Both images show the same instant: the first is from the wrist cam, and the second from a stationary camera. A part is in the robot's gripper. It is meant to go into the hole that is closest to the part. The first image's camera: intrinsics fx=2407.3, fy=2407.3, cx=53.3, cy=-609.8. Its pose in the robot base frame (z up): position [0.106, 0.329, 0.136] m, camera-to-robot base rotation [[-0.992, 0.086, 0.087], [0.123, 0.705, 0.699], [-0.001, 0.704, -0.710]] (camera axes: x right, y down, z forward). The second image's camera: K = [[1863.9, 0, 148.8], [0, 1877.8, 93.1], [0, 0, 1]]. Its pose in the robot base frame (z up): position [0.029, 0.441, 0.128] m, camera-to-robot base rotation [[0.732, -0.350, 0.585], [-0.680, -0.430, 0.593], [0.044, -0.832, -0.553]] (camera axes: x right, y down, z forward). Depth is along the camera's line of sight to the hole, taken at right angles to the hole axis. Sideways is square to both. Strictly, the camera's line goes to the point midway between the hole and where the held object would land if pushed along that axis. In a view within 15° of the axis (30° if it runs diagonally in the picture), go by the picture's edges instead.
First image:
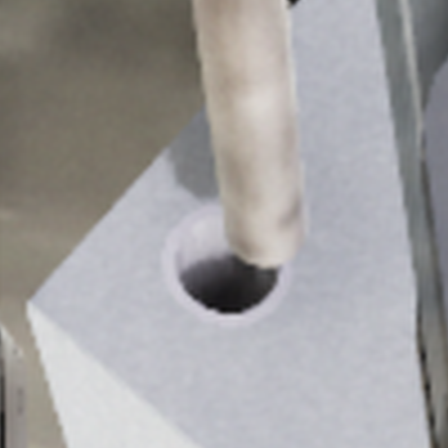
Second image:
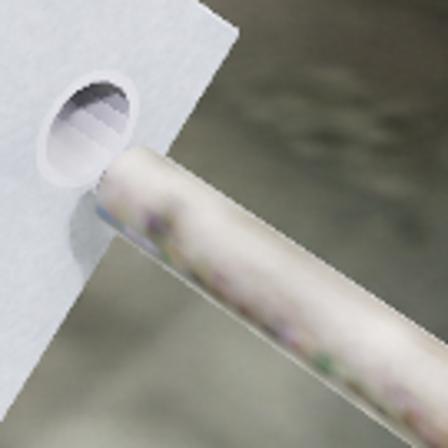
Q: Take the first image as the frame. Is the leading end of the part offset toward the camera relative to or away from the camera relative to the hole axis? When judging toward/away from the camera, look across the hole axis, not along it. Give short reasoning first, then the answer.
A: The first image: leading end at (266, 231), hole at (227, 263)
The second image: leading end at (121, 181), hole at (88, 129)
Let g be the gap along the axis, d the offset away from the first image's camera, and s the offset to the right in the first image
s ≈ 3.9 mm
In the first image it looks 2.1 mm out along the axis: 0.43 g + 0.9 d - 0.02 s = 2.1
In the second image it looks 4.5 mm out along the axis: 0.79 g + 0.47 d - 0.39 s = 4.5
Solving: g = 8.6 mm, d = -1.7 mm
Answer: Toward
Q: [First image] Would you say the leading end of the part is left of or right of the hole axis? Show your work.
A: Leading end at (266, 231), hole at (227, 263)
Gap along the axis ≈ 8.5 mm
Pushed straight in, it lands at (272, 275)
Its miss has a component of 43.2 px right
Scale that way ≈ 11.18 px/mm
Offset = 43.2 / 11.18 = 3.9 mm
Answer: Right
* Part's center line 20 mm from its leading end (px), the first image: (250, 115)
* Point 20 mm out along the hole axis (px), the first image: (210, 155)
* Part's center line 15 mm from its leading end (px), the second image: (255, 273)
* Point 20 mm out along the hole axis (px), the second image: (256, 242)
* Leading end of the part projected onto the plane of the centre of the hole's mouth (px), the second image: (52, 134)
